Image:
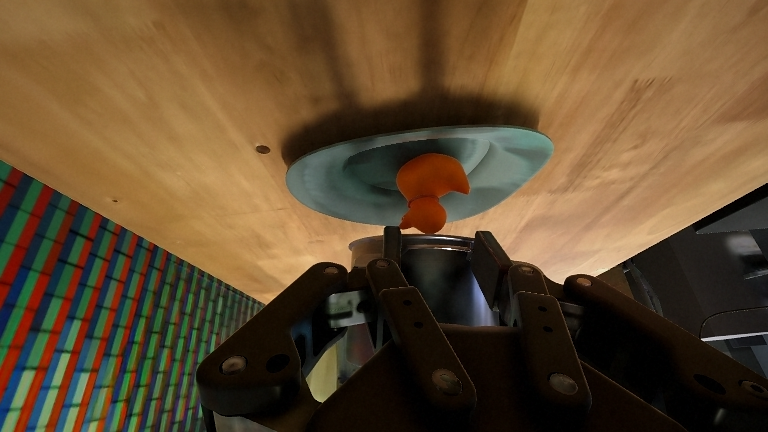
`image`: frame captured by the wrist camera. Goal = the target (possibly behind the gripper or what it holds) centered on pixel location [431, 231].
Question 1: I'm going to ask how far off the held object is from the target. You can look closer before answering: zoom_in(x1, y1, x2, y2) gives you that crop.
zoom_in(300, 160, 530, 390)
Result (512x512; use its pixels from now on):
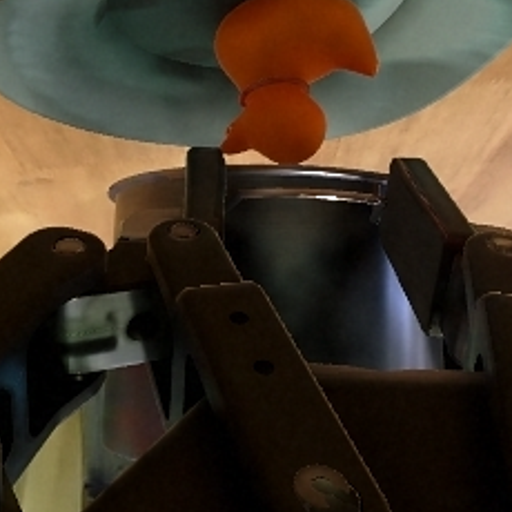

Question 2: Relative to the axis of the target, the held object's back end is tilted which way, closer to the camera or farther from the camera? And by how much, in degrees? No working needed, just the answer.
9.4° farther

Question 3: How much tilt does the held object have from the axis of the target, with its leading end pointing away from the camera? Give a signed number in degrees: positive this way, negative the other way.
-9.4

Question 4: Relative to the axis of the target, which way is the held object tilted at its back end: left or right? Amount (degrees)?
8.9° left

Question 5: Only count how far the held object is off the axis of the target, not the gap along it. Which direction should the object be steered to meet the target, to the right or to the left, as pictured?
It should be steered to the right.

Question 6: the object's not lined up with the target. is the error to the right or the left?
to the left
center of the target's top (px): [292, 158]
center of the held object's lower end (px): [272, 198]
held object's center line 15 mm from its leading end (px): [272, 250]
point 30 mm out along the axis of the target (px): [308, 257]
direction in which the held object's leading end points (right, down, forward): [0.04, -0.96, 0.27]
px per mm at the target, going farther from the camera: 1.3
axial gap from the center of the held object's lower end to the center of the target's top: 11 mm
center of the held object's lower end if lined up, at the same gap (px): [297, 192]
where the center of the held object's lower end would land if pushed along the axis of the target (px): [267, 164]
